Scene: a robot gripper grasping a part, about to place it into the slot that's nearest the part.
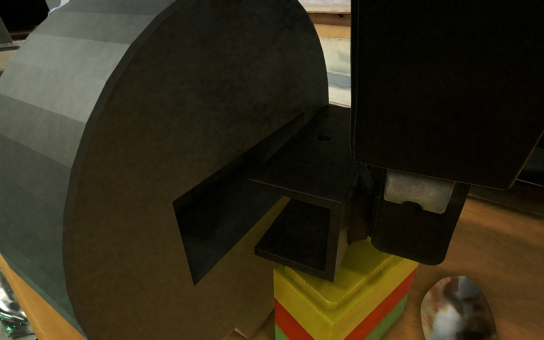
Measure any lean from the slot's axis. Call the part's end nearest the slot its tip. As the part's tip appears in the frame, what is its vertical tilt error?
Tip tilted down

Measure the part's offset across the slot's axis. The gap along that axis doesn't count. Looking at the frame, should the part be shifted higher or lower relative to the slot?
Lower

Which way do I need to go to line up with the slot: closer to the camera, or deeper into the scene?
Closer to the camera.

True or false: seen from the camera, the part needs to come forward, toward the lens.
True

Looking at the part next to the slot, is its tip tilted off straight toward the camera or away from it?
Its tip is tilted off toward the camera.
